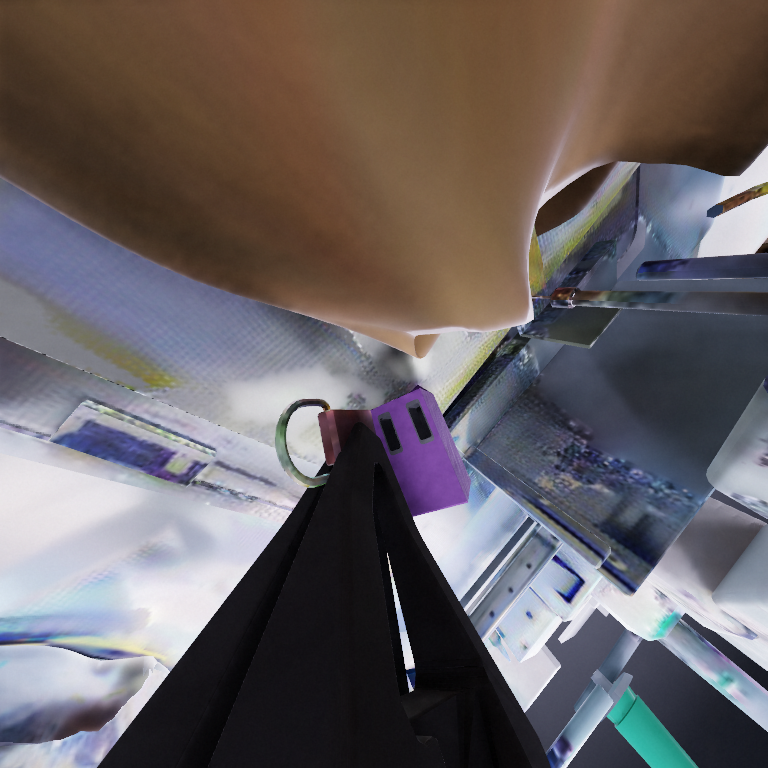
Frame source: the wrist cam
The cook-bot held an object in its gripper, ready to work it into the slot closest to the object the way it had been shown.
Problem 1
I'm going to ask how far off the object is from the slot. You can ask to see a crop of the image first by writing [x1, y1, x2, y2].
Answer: [260, 330, 450, 520]
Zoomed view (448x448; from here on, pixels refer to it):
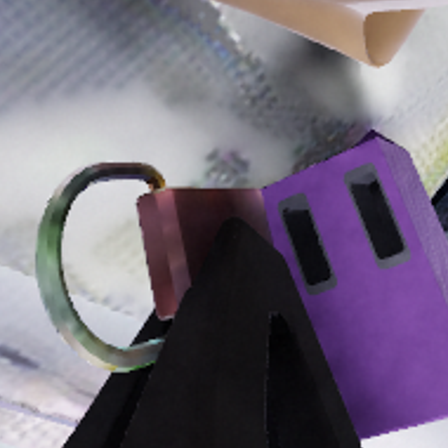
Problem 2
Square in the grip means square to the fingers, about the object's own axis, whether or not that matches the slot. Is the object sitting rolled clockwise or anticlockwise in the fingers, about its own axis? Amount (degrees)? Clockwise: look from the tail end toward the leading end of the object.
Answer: clockwise, 7°
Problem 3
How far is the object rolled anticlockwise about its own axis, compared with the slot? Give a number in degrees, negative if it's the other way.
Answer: -7
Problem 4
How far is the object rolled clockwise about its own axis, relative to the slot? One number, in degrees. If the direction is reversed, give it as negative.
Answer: +7
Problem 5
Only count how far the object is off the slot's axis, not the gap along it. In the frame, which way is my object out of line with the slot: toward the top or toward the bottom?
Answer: top
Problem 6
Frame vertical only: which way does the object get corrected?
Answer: Toward the bottom
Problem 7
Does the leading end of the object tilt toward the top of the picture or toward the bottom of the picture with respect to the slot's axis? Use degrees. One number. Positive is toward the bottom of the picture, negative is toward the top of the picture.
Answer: -1
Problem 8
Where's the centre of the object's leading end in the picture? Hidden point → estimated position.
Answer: (260, 234)
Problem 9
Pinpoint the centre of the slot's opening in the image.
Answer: (306, 243)
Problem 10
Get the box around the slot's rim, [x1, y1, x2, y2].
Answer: [281, 200, 333, 287]
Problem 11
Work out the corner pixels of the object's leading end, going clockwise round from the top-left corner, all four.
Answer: (238, 193), (262, 186), (284, 277), (258, 283)
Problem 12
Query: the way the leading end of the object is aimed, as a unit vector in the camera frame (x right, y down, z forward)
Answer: [0.39, 0.10, 0.92]
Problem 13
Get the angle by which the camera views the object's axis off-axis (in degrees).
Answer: 27°
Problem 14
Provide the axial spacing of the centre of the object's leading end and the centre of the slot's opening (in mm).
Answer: 21.3 mm
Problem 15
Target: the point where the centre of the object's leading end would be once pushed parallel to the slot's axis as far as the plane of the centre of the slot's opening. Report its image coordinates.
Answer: (305, 228)
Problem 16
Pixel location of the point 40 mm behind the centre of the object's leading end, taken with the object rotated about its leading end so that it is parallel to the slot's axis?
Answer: (92, 256)
